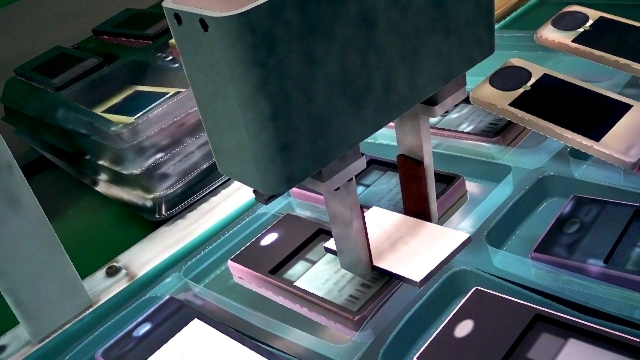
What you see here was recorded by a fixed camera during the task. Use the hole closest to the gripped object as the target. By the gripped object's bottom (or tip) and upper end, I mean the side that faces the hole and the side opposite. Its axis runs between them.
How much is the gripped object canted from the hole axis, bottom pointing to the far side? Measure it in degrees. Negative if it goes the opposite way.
-3
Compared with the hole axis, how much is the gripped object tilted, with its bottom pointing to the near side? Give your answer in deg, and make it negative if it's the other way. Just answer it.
3
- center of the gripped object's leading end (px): (395, 247)
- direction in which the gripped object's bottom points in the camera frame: [0.26, 0.85, 0.45]
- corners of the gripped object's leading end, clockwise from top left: (324, 252), (375, 212), (472, 241), (420, 289)
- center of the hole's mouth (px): (336, 266)
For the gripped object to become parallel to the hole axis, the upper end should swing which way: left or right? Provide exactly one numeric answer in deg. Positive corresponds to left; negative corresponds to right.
2
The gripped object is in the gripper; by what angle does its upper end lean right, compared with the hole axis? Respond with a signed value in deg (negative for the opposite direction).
2
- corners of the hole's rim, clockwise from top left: (266, 272), (320, 226), (413, 258), (357, 313)
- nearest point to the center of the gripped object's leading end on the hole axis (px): (335, 262)
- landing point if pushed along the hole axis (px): (396, 250)
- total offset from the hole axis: 32.6 mm
